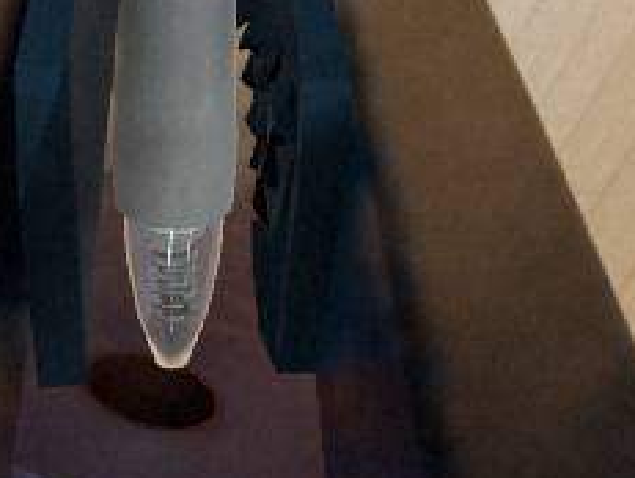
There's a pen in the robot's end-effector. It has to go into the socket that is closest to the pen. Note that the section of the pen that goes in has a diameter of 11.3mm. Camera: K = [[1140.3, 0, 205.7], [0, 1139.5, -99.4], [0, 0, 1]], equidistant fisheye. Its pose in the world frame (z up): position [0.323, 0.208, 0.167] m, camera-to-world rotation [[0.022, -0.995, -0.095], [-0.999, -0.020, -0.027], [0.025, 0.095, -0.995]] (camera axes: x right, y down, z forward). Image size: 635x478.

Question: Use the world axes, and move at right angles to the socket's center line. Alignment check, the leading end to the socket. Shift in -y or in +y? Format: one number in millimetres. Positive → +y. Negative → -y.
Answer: 2

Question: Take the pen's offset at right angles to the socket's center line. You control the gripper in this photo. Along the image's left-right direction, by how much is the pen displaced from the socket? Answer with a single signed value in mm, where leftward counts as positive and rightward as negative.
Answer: -1 mm

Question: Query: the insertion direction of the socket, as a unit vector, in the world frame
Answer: [-0.97, 0.24, 0.00]

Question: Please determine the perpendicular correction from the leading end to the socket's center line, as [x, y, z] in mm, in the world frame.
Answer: [0.4, 1.6, 3.9]

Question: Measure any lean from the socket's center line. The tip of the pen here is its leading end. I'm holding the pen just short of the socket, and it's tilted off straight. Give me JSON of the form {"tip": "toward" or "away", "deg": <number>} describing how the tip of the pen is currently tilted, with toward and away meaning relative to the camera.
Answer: {"tip": "away", "deg": 8}

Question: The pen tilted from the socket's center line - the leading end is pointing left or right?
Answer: right

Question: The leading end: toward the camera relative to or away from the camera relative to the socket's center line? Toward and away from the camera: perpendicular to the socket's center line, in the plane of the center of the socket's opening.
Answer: away

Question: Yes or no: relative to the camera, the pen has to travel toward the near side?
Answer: Yes

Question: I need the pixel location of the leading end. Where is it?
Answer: (171,359)

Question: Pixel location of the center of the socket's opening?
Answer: (150,390)

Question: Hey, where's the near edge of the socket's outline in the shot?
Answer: (140,422)

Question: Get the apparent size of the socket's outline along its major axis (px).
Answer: 136

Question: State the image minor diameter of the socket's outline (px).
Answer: 64

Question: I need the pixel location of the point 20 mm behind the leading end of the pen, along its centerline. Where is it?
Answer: (173,179)

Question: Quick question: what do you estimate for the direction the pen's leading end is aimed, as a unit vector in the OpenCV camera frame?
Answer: [-0.02, 0.98, 0.20]

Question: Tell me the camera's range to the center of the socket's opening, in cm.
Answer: 11.2 cm

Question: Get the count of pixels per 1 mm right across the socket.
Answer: 10.5

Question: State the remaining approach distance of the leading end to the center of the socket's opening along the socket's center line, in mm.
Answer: 2 mm

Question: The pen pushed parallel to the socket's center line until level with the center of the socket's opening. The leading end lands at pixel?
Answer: (167,374)
